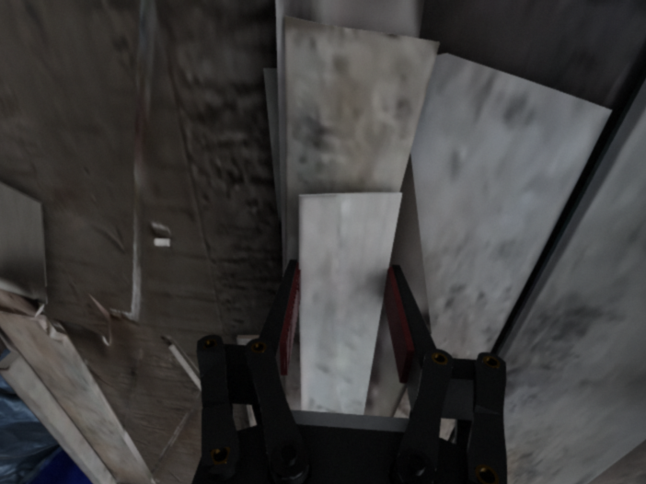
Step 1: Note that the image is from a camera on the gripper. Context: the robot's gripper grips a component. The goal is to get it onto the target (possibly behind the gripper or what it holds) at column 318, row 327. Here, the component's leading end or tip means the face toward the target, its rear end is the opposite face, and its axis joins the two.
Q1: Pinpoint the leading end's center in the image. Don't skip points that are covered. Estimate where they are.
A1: (337, 350)
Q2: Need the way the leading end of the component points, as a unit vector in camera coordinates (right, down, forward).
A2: [-0.05, -0.48, 0.87]
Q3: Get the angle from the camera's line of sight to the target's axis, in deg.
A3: 46.5°
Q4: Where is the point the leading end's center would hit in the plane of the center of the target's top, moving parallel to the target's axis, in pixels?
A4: (340, 330)
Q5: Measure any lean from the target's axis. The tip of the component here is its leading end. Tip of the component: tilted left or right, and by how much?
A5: Left by 11.1°
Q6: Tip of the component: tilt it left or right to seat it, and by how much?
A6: Right by 11.1°
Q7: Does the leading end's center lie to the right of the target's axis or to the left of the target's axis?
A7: Right
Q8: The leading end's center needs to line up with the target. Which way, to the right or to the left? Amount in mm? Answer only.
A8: Left, 16.2 mm
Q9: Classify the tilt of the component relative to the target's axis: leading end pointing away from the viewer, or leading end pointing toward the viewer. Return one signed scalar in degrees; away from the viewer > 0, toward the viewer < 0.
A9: 7.6
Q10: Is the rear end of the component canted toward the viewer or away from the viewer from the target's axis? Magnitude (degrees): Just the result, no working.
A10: Toward, 7.6°
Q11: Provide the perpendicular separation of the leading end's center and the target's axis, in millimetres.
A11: 16.2 mm
